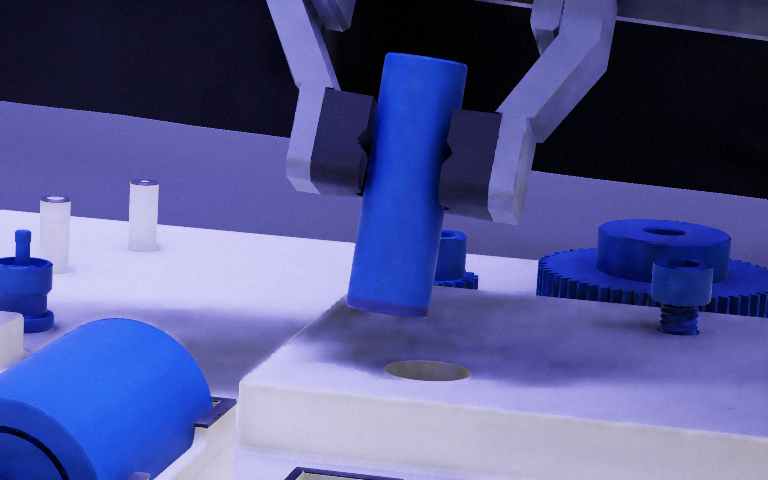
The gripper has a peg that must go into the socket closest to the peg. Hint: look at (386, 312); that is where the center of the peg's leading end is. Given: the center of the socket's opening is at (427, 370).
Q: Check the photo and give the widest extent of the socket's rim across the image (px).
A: 85
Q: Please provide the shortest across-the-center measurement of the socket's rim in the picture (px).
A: 20
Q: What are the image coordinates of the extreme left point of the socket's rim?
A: (384, 367)
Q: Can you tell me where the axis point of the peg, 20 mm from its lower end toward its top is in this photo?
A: (402, 210)
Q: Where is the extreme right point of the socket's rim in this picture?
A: (471, 372)
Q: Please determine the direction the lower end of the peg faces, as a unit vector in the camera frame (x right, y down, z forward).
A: [-0.15, 0.99, 0.03]
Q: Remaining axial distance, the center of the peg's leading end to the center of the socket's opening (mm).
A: 11.3 mm
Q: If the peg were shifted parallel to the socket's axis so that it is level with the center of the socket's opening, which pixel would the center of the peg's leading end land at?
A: (383, 369)
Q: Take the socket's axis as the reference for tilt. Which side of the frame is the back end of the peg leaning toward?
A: Right
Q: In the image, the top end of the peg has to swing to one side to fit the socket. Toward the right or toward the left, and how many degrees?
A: Toward the left, 5.4°
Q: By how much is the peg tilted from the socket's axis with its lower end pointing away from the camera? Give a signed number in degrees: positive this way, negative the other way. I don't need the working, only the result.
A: -9.0
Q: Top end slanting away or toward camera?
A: away
